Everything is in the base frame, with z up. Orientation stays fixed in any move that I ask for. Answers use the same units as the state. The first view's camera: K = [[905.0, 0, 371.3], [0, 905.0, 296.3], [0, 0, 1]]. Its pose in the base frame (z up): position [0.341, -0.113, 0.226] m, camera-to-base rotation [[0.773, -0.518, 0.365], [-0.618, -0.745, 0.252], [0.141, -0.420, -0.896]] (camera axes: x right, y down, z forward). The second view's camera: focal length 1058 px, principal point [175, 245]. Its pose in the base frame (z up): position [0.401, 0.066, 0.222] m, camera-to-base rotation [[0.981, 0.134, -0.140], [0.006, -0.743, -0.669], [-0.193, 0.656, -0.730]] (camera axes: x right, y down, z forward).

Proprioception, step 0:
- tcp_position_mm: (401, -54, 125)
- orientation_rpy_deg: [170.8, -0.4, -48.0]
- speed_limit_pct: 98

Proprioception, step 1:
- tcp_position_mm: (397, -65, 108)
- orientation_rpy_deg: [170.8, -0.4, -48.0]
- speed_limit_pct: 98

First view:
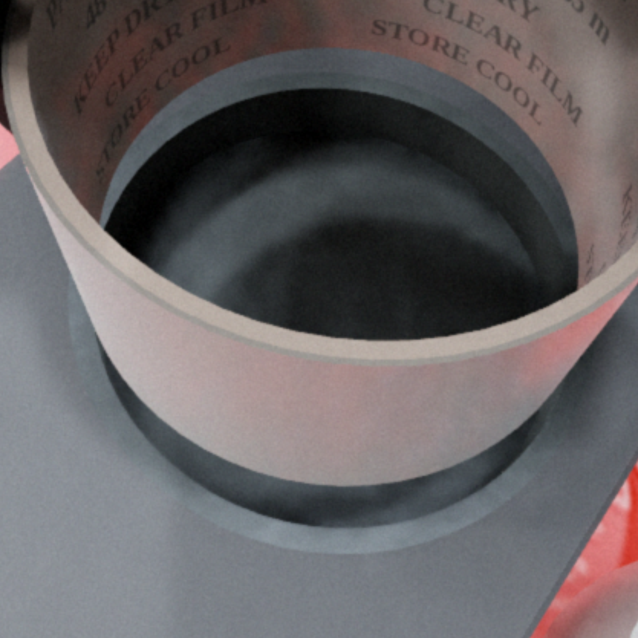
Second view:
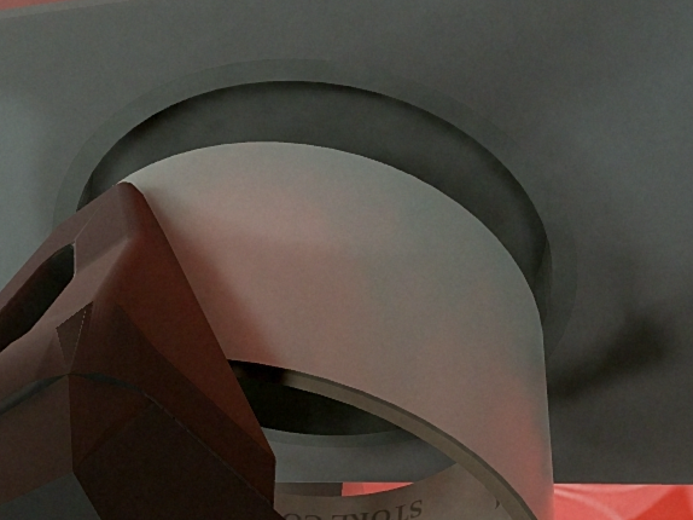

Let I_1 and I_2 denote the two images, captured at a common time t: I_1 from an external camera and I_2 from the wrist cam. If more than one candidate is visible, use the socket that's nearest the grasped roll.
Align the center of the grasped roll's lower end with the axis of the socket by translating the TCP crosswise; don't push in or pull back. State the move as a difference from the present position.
(1, -1, 0)
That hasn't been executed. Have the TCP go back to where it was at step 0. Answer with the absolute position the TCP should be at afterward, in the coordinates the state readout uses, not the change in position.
(401, -54, 125)
